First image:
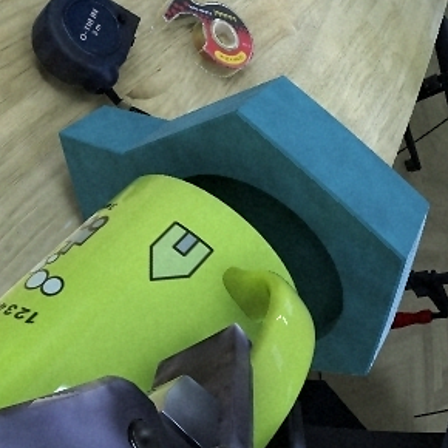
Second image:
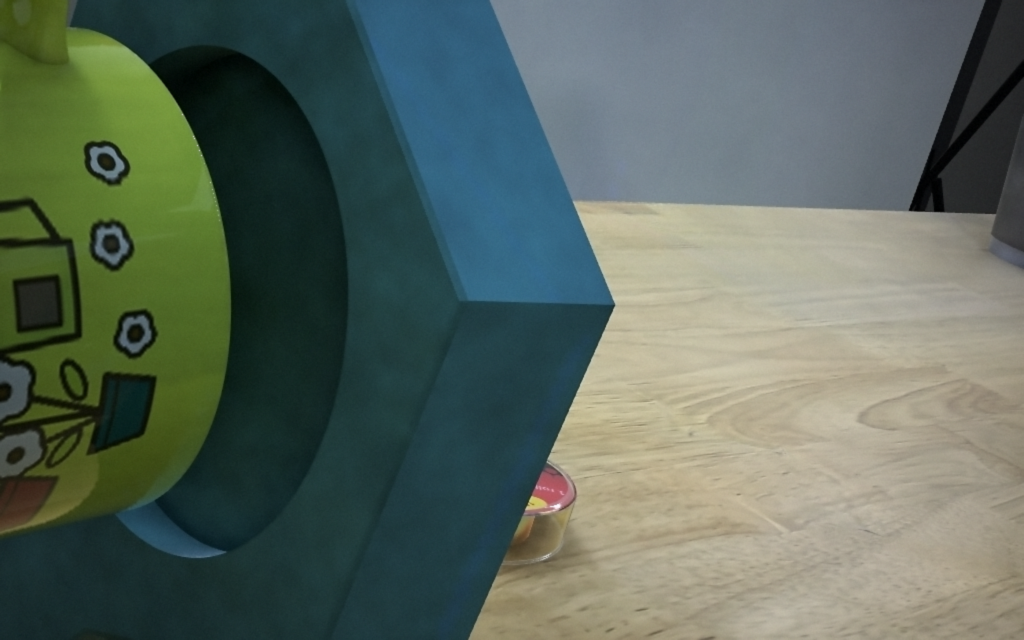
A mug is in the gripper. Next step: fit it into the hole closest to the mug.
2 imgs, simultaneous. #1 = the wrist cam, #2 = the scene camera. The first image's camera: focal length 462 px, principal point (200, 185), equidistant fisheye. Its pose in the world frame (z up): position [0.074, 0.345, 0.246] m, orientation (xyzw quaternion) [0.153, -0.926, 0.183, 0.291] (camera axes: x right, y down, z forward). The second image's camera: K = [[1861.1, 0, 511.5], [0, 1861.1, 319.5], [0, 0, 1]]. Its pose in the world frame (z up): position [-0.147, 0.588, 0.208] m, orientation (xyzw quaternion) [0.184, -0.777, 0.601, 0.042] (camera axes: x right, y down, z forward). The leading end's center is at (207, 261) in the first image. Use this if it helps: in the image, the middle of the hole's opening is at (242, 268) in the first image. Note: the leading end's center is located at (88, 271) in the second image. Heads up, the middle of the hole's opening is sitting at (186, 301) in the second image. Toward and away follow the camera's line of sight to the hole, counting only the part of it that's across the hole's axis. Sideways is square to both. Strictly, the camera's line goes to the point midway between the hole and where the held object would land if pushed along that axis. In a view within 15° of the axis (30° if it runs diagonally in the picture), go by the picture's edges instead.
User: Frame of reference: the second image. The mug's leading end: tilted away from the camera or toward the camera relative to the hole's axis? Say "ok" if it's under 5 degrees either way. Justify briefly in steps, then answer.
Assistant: Leading end at (88, 271)
10 mm back along its center line: (38, 277)
If it were straight, that would be at (37, 269)
The difference has a component of 0.5 px toward the camera
At about 3.02 px/mm, that's 0.5 / 3.02 = 0.2 mm
Its back end leans asin(0.2 / 10) = 1° that way, so its leading end points away from the camera
=> ok

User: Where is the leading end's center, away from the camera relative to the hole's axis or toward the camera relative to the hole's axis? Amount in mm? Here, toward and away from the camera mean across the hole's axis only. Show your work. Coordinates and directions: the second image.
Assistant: The second image: leading end at (88, 271), hole at (186, 301)
The first image: leading end at (207, 261), hole at (242, 268)
Let g be the gap along the axis, d the offset away from the second image's camera, and s the offset downward in the second image
s ≈ -4.7 mm
In the second image it looks 16.9 mm out along the axis: 0.83 g + 0.56 d = 16.9
In the first image it looks -12.0 mm across the axis (right is positive): -1.0 d - 0.07 s = -12.0
Solving: g = 12.0 mm, d = 12.3 mm
=> away, 12.3 mm

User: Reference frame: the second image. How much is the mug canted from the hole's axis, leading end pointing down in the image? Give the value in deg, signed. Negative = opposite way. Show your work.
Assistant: Leading end at (88, 271)
10 mm back along its center line: (38, 277)
If it were straight, that would be at (37, 269)
The difference has a component of 7.7 px down in the image
At about 5.85 px/mm, that's 7.7 / 5.85 = 1.3 mm
Its back end leans asin(1.3 / 10) = 7° that way, so its leading end points up in the image
=> -7
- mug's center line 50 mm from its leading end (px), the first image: (119, 356)
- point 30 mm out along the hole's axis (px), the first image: (199, 318)
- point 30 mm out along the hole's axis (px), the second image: (32, 297)
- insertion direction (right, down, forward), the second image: [0.72, 0.01, 0.70]
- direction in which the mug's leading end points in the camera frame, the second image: [0.70, -0.12, 0.70]
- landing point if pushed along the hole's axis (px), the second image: (147, 273)
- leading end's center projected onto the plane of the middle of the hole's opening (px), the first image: (224, 243)

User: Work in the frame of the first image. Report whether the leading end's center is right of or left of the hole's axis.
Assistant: left

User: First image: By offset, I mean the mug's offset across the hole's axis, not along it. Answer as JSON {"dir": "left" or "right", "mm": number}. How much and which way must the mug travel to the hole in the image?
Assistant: {"dir": "right", "mm": 12.2}
